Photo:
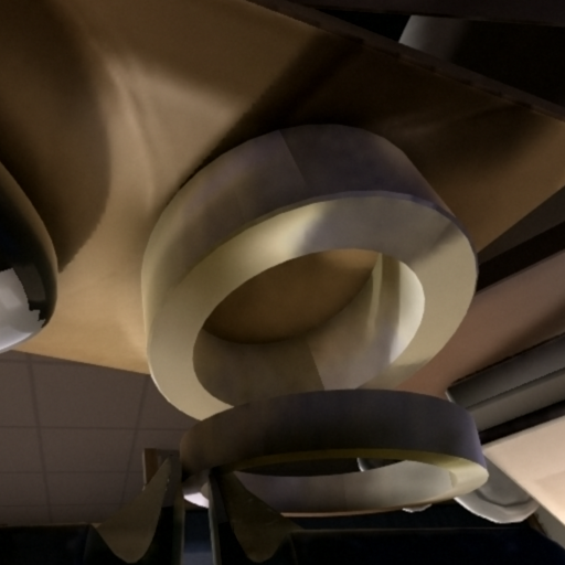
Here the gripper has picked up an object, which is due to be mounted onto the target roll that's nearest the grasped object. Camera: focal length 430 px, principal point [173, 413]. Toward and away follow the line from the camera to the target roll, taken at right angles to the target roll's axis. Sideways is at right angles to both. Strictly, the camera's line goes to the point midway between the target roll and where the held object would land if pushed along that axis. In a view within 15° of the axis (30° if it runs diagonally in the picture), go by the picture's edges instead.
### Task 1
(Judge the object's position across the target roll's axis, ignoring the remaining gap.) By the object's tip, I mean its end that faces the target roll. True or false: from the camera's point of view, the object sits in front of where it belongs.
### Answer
False

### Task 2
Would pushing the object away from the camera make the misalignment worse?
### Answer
Yes

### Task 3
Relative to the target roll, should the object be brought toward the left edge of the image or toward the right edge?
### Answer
It should be brought toward the right edge.

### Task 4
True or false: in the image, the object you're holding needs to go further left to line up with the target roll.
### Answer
False

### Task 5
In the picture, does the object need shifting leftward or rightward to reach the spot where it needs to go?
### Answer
It needs shifting rightward.

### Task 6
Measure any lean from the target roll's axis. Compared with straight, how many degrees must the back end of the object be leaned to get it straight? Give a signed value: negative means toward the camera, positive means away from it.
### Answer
-7°

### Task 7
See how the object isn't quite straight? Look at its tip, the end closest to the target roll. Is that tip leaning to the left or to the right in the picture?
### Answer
Right

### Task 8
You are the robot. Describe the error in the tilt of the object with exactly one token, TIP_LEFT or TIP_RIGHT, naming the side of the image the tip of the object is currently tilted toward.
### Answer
TIP_RIGHT
